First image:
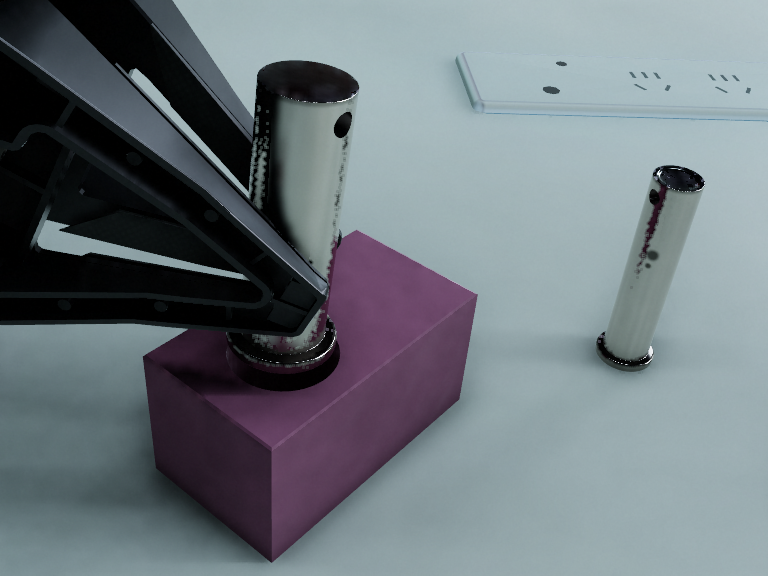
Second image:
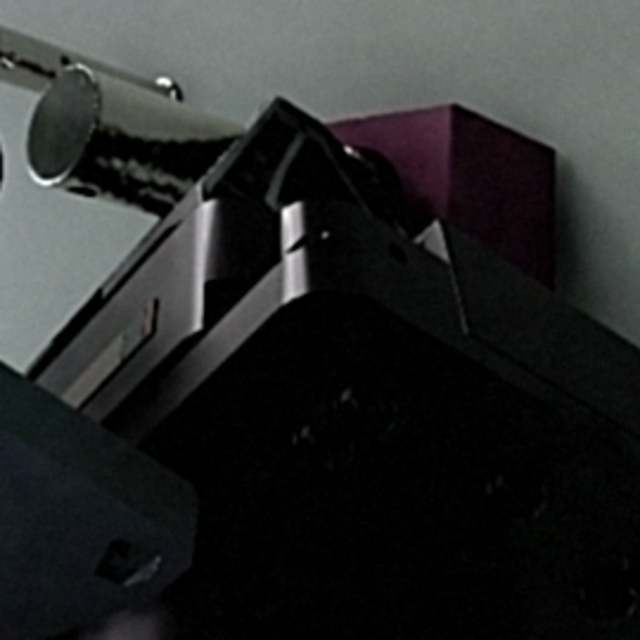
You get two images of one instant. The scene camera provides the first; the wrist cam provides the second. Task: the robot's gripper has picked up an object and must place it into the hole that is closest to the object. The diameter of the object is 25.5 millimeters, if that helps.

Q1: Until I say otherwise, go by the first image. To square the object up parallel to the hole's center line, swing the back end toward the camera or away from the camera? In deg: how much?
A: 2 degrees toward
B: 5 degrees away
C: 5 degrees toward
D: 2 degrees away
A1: A
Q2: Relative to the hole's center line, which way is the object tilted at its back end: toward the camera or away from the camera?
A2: Away
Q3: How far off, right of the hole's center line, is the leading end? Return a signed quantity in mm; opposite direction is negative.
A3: -1
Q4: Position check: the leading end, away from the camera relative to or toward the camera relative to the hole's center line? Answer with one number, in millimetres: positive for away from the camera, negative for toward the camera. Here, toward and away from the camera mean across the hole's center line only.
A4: 0
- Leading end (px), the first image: (281, 338)
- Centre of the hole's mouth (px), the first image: (283, 351)
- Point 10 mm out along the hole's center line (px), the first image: (283, 319)
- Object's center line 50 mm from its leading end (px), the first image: (301, 147)
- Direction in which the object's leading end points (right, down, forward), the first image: [-0.15, 0.80, 0.58]
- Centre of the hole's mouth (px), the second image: (349, 213)
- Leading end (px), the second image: (337, 213)
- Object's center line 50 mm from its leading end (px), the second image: (133, 147)
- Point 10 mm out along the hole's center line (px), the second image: (316, 203)
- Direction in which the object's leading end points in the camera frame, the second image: [0.72, 0.29, 0.62]
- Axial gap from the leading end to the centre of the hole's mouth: 4 mm
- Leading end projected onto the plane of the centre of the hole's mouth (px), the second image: (349, 216)
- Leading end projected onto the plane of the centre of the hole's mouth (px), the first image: (281, 350)
